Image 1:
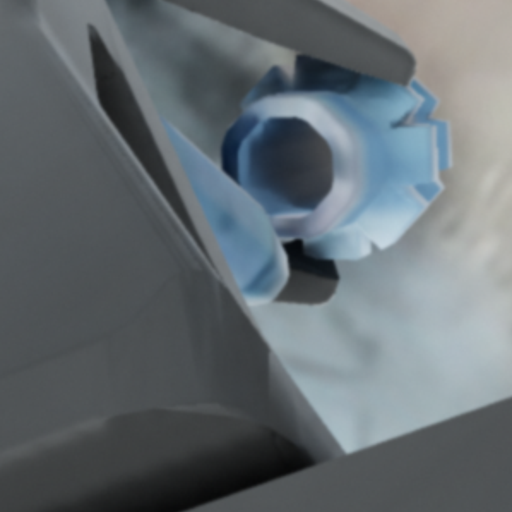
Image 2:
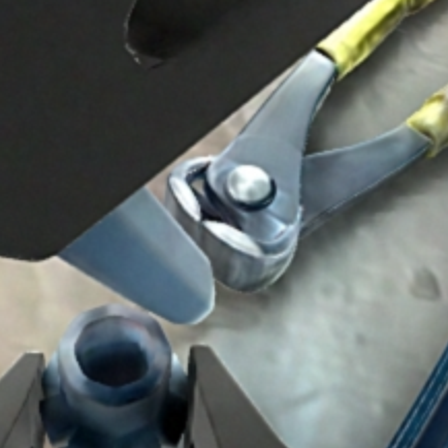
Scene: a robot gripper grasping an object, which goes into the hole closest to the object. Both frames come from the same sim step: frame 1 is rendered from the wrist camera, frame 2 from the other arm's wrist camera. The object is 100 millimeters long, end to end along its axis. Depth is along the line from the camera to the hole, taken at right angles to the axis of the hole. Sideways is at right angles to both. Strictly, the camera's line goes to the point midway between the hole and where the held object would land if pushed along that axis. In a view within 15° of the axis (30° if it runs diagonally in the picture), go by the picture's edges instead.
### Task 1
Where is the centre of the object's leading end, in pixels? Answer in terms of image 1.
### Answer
(257, 272)
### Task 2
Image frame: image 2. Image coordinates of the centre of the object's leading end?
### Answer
(188, 298)
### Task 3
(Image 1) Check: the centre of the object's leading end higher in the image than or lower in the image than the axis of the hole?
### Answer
Lower
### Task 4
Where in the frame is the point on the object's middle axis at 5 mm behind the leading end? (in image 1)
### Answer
(237, 255)
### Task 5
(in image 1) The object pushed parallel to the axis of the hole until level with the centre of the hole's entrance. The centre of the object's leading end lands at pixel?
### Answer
(284, 261)
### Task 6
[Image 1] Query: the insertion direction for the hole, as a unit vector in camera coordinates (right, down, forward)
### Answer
[0.39, 0.10, 0.91]
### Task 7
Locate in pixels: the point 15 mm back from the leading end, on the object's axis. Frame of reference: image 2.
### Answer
(150, 266)
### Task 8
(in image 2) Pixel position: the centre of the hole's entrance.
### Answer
(114, 350)
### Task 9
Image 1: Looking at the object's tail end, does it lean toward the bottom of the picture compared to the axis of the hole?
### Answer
No
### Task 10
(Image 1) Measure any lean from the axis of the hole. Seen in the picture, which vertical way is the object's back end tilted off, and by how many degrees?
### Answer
Up, 25.9°
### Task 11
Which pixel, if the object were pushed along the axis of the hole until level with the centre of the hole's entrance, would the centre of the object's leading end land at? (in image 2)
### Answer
(182, 330)
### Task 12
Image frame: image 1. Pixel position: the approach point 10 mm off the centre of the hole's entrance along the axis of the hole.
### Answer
(254, 175)
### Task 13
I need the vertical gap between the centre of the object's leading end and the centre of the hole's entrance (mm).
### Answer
8.7
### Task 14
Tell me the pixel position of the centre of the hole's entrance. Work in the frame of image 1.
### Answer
(285, 167)
